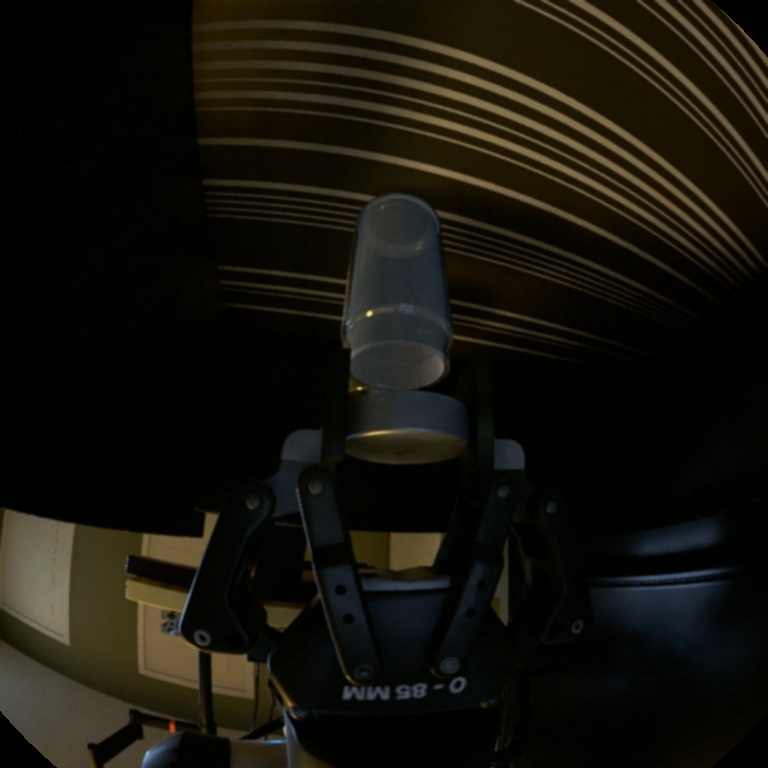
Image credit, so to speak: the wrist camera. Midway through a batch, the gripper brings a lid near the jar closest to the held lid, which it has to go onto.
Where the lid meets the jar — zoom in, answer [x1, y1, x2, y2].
[300, 240, 530, 470]
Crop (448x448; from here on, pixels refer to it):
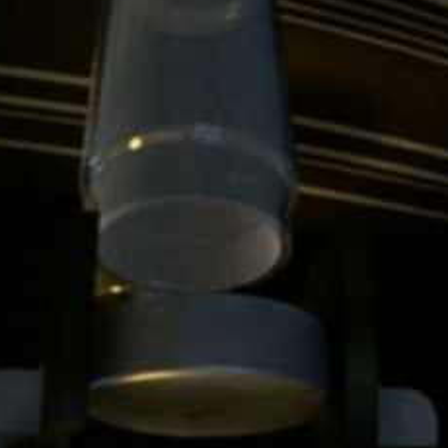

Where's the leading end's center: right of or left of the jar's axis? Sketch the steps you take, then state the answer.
Leading end at [204, 341], jar at [188, 201]
Gap along the axis ≈ 28.0 mm
Pushed straight on, it lands at [205, 210]
Its miss has a component of 16.3 px right
Scale that way ≈ 5.05 px/mm
Offset = 16.3 / 5.05 = 3.2 mm
So: Right

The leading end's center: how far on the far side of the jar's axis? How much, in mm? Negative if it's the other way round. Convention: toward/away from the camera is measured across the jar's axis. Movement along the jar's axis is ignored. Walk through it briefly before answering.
Leading end at [204, 341], jar at [188, 201]
Gap along the axis ≈ 28.0 mm
Pushed straight on, it lands at [205, 210]
Its miss has a component of 8.9 px away from the camera
Scale that way ≈ 2.72 px/mm
Offset = 8.9 / 2.72 = 3.3 mm
So: 3.3

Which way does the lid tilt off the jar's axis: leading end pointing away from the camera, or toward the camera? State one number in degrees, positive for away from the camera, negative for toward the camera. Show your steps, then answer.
If it were straight, the lid would be seen about 69° from end-on
It's seen about 70° from end-on
Its tail end leans 70 - 69 = 1° away from the camera, so its leading end points toward the camera
So: -1
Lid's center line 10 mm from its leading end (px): [204, 394]
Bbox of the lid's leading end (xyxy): [82, 292, 326, 377]
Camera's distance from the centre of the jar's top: 13.3 cm
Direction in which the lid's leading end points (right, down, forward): [0.03, -0.91, 0.42]
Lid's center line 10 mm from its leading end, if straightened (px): [203, 394]
